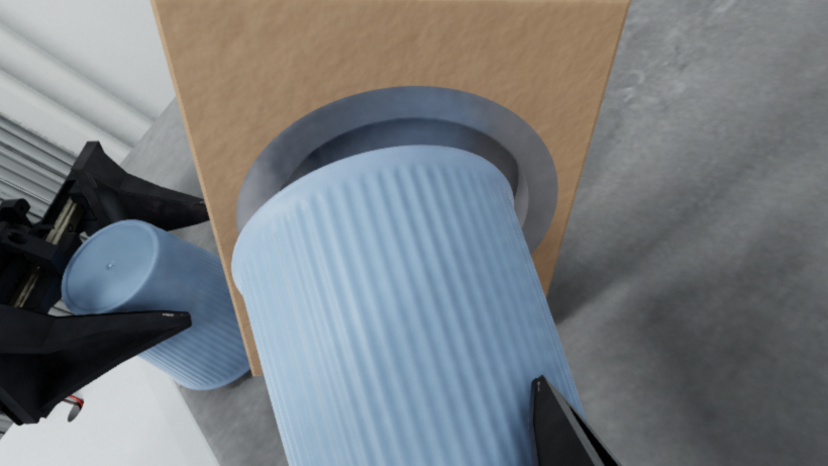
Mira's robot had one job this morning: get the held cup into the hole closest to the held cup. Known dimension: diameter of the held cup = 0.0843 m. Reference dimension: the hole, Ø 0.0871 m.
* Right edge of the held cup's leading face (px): (511, 206)
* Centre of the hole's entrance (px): (406, 222)
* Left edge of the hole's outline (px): (276, 242)
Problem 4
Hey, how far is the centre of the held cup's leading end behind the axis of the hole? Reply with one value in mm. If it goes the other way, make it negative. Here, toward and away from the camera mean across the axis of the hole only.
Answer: -13
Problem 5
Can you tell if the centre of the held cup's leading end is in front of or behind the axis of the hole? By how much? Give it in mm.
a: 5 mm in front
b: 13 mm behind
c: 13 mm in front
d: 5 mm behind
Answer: c
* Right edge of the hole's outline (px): (528, 203)
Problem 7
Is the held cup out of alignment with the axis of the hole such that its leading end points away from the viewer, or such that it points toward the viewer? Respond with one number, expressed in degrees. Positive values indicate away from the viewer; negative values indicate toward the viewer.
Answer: -10
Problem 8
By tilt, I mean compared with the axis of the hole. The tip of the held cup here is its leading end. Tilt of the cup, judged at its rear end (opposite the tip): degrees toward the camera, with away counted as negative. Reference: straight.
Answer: -10°
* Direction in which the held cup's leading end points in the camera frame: [-0.35, -0.73, 0.58]
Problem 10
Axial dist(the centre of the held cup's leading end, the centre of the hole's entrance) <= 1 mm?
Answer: No
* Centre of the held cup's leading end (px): (382, 242)
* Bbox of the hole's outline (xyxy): [273, 117, 527, 301]
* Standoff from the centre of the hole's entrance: 20 mm
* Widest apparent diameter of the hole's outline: 258 px
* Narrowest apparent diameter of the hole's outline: 181 px
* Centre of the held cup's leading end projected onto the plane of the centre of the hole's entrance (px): (377, 198)
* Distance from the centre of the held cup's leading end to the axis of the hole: 16 mm
